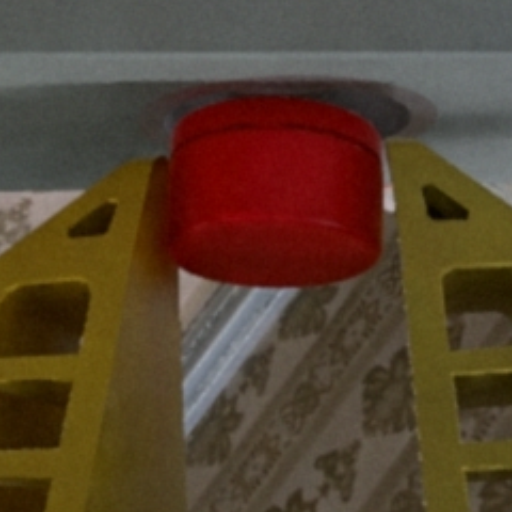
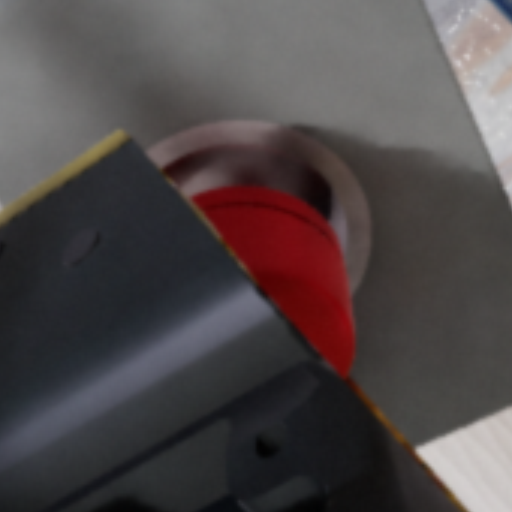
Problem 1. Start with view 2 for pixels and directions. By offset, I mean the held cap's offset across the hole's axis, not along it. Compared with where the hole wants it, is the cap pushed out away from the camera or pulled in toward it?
Pushed out
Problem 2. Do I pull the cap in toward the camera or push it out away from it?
Pull it in toward the camera, 1.4 mm.
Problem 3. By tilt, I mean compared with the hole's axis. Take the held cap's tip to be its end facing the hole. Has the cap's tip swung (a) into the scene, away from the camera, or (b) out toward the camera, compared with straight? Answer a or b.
b
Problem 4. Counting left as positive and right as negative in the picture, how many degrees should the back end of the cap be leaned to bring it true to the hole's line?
-8.4°
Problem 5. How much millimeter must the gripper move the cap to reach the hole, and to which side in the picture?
0.8 mm to the left
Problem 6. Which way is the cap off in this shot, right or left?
It's off to the right.
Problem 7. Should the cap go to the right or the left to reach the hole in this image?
The left
